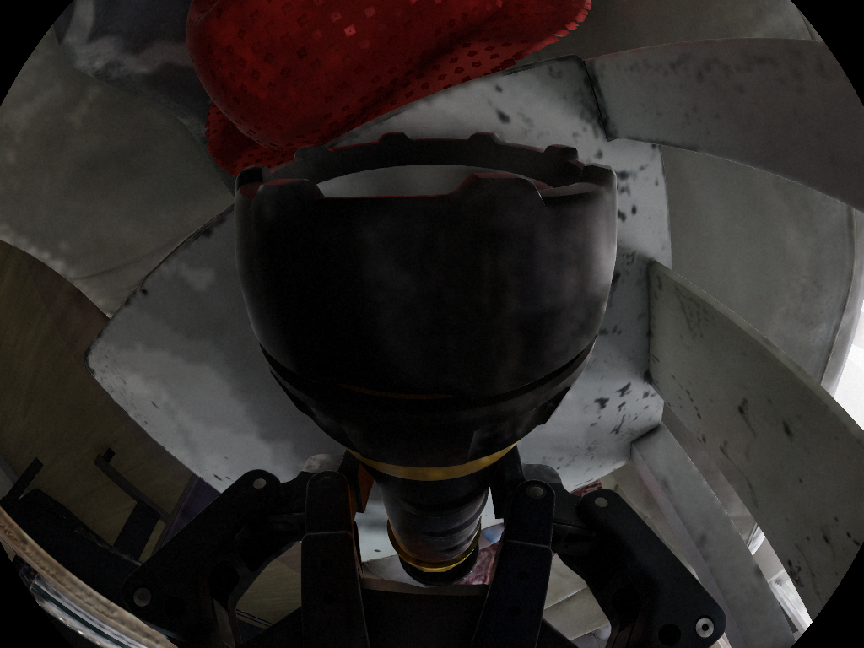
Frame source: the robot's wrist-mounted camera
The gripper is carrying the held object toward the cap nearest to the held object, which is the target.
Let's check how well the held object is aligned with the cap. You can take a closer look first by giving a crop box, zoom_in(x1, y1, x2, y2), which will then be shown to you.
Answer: zoom_in(260, 298, 610, 648)
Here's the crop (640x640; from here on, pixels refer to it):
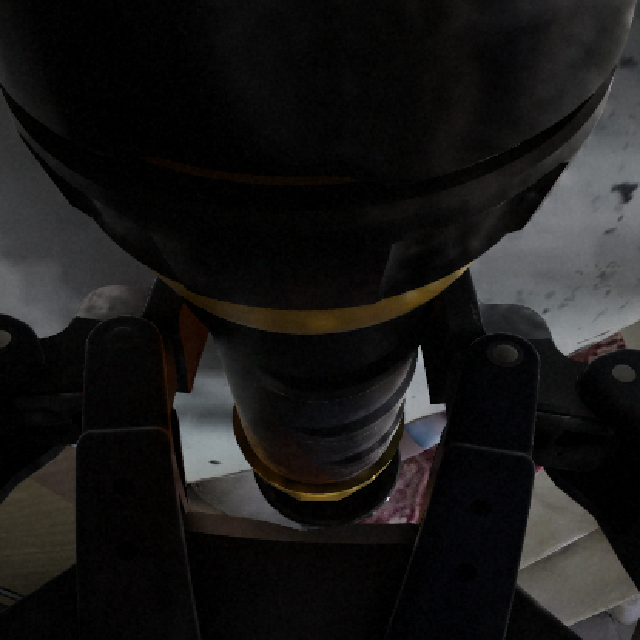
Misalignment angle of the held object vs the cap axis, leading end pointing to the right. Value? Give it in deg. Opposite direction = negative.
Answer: 0.2
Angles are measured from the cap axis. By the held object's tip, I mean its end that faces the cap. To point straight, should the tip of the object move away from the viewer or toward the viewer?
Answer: toward
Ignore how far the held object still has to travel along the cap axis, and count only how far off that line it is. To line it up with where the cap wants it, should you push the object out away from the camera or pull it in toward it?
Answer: Pull in
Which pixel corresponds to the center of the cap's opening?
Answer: [326, 458]
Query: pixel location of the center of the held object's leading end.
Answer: [319, 437]
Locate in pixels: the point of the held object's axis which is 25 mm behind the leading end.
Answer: [318, 415]
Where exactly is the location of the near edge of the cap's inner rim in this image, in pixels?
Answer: [327, 520]
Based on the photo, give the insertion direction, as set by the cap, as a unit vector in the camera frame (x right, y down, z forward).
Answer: [0.01, 0.83, 0.56]
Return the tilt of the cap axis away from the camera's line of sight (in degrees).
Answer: 17.1
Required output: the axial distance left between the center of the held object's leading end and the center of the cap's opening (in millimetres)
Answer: 19.0
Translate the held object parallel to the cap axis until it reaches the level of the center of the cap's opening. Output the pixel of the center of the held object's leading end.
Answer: [319, 453]
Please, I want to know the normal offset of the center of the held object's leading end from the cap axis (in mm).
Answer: 3.2
